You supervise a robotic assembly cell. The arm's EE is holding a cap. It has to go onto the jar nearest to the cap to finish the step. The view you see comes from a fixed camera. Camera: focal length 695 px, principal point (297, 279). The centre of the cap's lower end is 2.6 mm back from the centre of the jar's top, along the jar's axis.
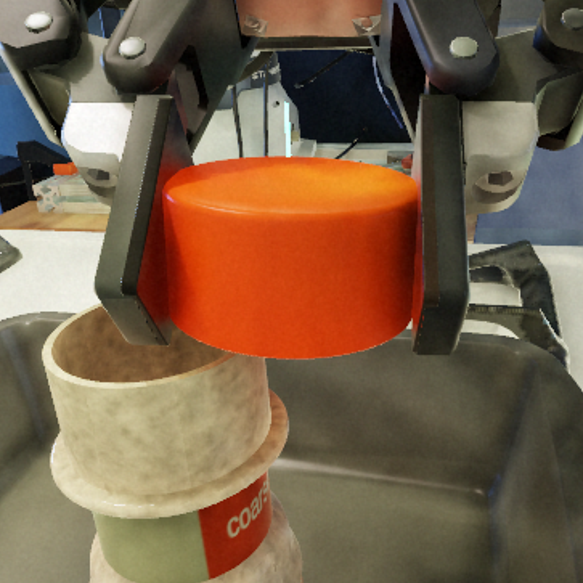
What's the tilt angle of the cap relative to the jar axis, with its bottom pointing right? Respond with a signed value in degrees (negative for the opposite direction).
-5

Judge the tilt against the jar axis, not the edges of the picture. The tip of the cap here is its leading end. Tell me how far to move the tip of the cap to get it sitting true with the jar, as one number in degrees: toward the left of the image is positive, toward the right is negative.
-5°

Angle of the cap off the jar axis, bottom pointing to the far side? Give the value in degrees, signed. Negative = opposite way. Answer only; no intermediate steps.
-1

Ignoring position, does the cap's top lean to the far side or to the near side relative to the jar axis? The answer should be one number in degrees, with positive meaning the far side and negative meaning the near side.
1
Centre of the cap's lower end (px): (290, 303)
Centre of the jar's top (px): (153, 328)
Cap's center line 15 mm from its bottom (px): (292, 223)
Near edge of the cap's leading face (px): (311, 360)
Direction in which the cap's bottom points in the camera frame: [-0.02, 0.93, 0.36]
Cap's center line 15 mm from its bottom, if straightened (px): (284, 224)
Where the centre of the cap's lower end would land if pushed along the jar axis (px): (291, 316)
